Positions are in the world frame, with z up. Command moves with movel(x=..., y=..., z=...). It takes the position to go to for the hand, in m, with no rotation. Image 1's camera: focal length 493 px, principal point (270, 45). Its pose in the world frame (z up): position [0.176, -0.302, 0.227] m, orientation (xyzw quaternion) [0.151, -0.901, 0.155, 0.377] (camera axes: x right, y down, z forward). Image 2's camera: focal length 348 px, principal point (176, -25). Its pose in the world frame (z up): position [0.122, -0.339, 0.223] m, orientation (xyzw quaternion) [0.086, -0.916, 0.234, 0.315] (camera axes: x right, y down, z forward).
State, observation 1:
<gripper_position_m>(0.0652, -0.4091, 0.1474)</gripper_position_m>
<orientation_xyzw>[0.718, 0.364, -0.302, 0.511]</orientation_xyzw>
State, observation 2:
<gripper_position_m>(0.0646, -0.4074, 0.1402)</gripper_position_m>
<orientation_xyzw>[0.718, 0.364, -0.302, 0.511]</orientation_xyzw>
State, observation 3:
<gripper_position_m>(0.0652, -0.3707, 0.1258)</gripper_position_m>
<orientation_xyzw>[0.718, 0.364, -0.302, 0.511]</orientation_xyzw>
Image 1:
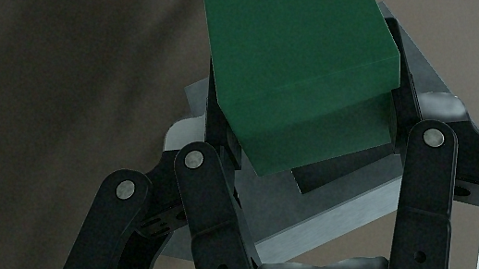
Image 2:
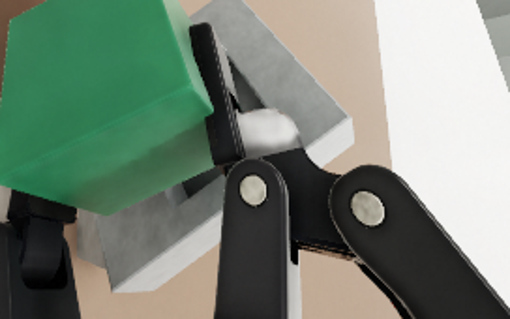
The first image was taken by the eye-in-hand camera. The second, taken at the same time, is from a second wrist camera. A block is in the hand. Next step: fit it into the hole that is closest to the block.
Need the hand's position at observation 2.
(0.0646, -0.4074, 0.1402)
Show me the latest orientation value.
[0.718, 0.364, -0.302, 0.511]
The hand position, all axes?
(0.0652, -0.3707, 0.1258)
